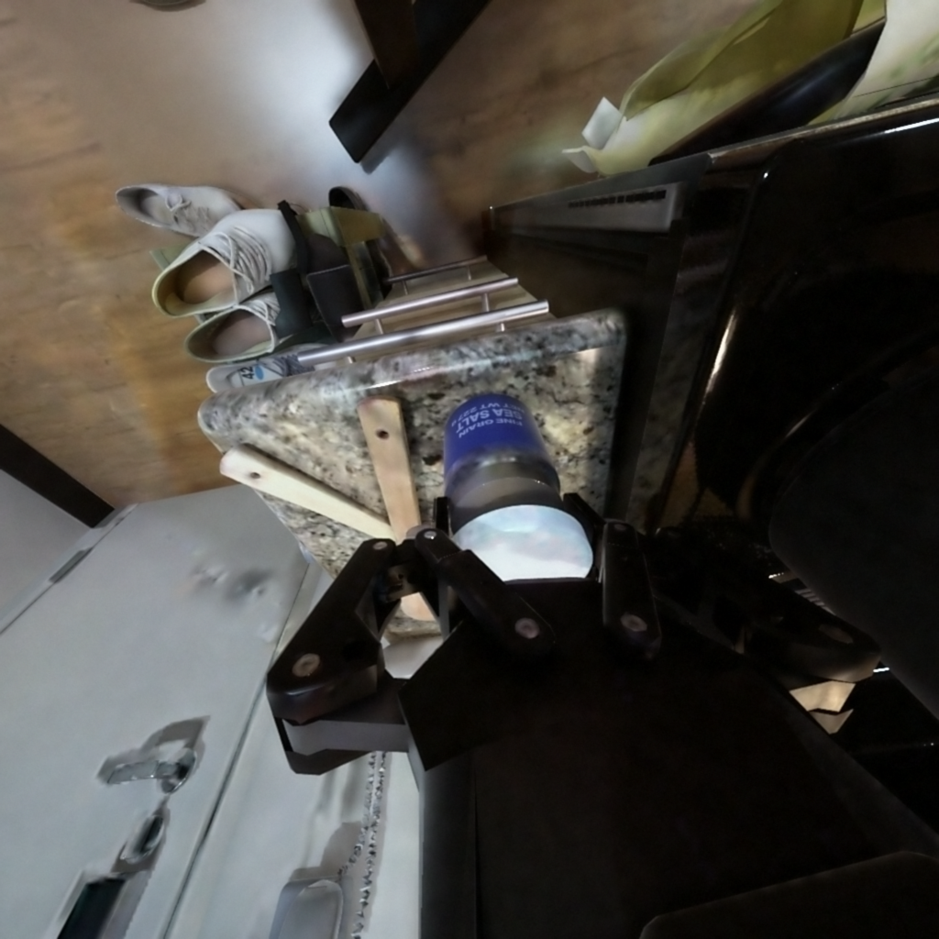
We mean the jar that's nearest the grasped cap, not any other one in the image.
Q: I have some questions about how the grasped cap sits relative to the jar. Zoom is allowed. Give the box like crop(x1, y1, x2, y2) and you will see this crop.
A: crop(360, 390, 610, 640)
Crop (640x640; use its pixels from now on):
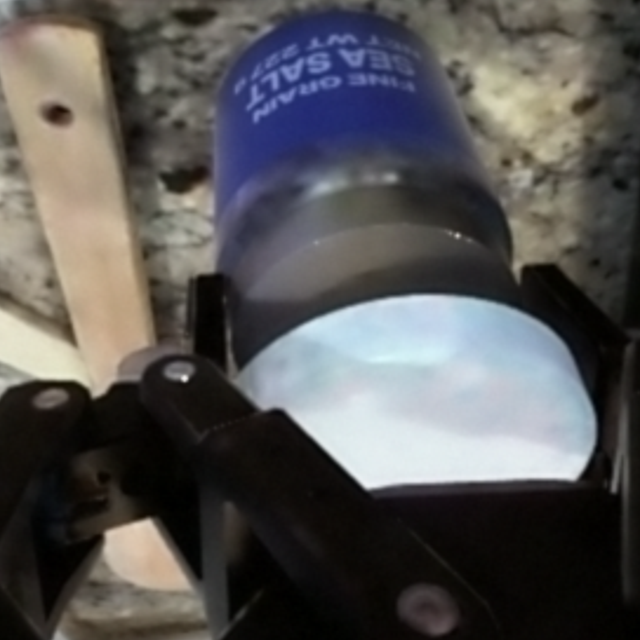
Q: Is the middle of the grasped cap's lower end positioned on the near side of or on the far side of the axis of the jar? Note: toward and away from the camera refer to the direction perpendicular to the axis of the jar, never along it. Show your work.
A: Leading end at (397,416), jar at (377,337)
Gap along the axis ≈ 16.2 mm
Pushed straight on, it lands at (381,348)
Its miss has a component of 12.4 px to the far side
Scale that way ≈ 3.25 px/mm
Offset = 12.4 / 3.25 = 3.8 mm
Final answer: Far side
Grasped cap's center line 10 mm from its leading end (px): (407,465)
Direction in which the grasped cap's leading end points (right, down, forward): [-0.07, -0.64, 0.76]
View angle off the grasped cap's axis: 57 degrees
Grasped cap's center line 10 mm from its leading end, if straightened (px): (407,464)
